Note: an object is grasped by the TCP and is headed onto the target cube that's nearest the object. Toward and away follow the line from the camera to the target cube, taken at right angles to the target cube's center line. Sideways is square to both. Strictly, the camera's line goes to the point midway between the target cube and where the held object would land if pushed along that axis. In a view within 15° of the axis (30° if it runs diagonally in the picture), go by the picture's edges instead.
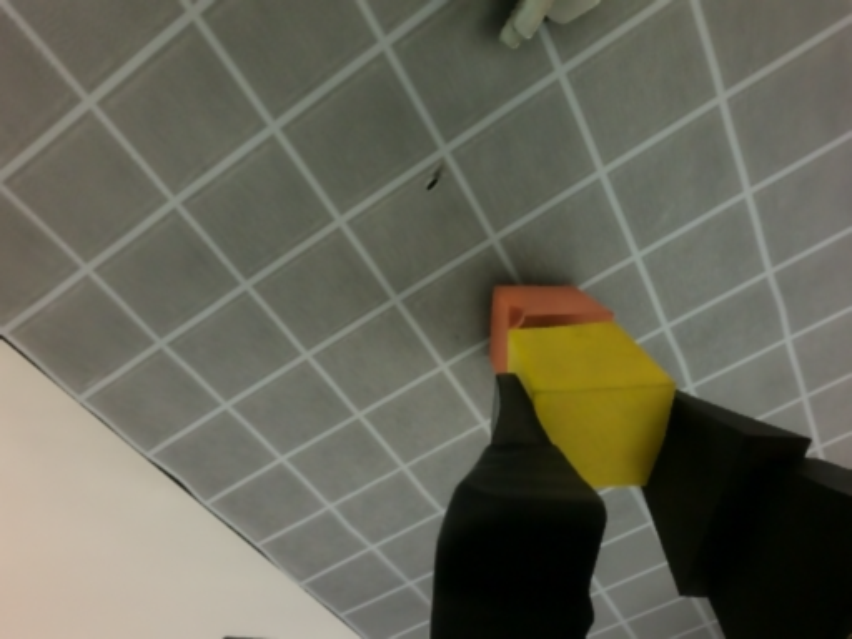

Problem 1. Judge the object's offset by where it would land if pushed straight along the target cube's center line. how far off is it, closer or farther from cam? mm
closer, 2.3 mm

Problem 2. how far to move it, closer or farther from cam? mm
farther, 2.3 mm

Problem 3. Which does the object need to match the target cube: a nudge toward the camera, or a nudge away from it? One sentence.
It needs a nudge away from the camera.

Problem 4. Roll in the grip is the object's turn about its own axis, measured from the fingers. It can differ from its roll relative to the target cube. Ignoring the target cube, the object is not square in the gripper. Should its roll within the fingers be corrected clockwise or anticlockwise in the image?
Clockwise

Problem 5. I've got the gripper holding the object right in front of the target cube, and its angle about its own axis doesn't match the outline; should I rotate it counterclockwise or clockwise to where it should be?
Rotate it 3.6° clockwise.

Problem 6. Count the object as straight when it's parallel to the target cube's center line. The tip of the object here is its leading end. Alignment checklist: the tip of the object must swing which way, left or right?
left

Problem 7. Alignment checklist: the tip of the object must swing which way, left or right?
left

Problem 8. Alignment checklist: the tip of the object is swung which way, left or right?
right

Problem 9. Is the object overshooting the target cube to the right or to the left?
left

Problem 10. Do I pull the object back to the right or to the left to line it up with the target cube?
right

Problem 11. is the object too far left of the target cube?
yes
